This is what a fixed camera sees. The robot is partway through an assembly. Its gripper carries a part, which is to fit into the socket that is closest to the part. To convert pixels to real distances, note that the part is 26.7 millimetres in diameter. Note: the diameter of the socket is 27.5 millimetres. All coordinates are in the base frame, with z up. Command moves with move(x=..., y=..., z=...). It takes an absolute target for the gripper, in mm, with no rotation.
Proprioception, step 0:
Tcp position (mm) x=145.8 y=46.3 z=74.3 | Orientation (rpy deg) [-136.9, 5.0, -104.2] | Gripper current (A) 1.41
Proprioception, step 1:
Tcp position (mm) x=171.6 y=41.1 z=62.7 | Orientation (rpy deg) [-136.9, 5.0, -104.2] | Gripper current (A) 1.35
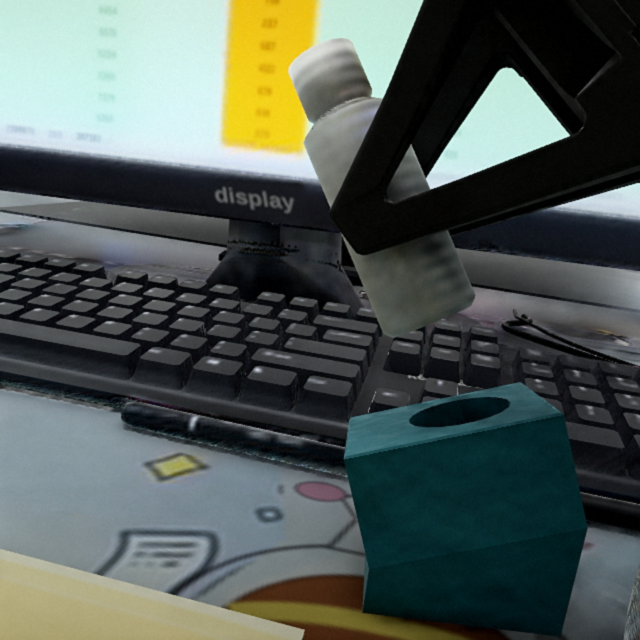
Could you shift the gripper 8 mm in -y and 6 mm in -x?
move(x=165.6, y=33.1, z=62.7)
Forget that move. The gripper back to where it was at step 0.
move(x=145.8, y=46.3, z=74.3)
